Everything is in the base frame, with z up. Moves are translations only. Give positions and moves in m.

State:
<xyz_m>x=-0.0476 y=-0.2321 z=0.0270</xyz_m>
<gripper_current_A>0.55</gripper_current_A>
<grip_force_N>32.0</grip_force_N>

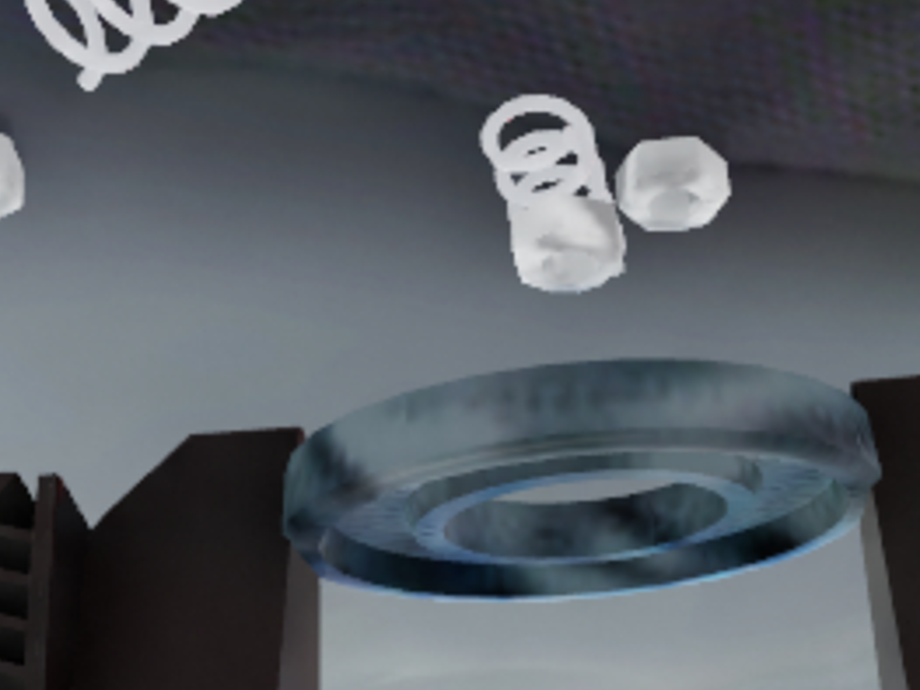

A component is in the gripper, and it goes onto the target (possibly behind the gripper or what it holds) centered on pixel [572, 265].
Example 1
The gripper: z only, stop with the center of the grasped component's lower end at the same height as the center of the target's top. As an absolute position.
x=-0.0476 y=-0.2321 z=0.0067

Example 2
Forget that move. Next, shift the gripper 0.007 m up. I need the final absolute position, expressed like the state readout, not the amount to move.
x=-0.0476 y=-0.2321 z=0.0340
